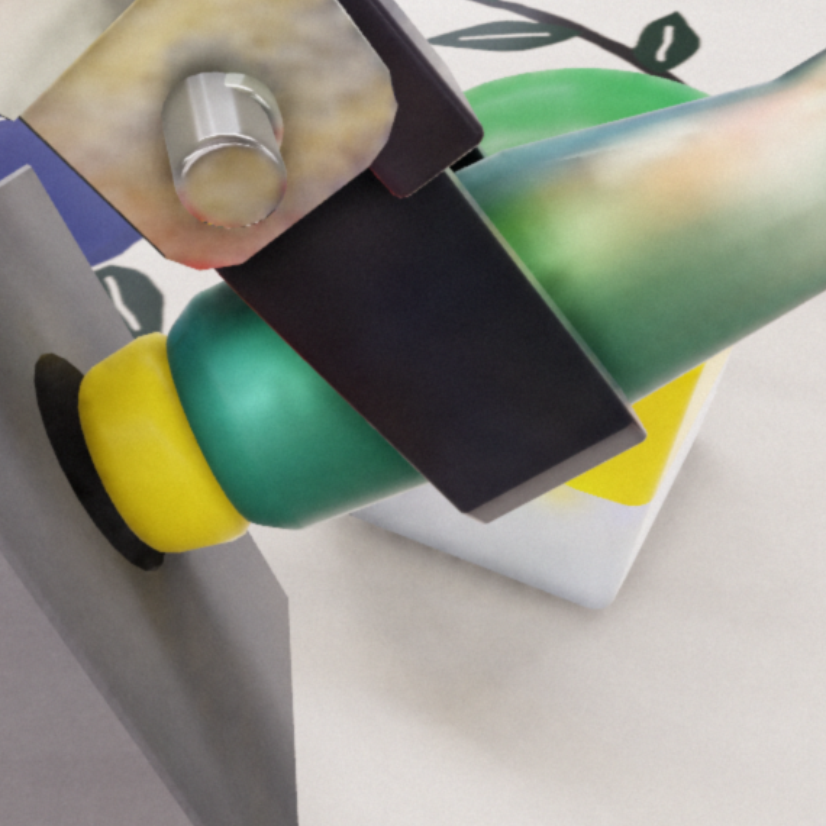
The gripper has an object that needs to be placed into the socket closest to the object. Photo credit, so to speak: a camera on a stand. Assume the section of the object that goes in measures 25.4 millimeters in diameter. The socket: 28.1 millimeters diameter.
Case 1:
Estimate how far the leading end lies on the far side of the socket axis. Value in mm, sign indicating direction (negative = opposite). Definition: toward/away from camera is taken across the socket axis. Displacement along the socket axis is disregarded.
+1

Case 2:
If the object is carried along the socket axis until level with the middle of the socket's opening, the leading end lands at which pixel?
(112, 471)

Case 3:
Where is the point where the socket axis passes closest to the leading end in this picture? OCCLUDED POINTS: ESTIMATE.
(111, 457)

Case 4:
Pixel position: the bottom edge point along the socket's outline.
(159, 568)

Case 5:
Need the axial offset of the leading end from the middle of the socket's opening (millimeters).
1

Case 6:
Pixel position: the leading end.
(119, 467)

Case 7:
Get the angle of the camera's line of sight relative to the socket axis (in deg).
72.1

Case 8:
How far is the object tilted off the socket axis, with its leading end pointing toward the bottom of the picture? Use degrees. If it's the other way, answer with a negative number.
-2.8

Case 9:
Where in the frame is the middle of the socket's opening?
(103, 461)

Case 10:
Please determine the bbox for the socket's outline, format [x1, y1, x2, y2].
[34, 353, 165, 570]

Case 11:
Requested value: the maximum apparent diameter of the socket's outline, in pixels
245

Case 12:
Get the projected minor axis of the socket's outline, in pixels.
73

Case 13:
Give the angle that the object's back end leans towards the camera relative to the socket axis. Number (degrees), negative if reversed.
-1.5

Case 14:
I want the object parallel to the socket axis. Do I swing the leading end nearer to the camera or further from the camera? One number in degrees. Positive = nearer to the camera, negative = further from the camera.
-1.5

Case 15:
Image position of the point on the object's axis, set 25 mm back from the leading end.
(319, 376)
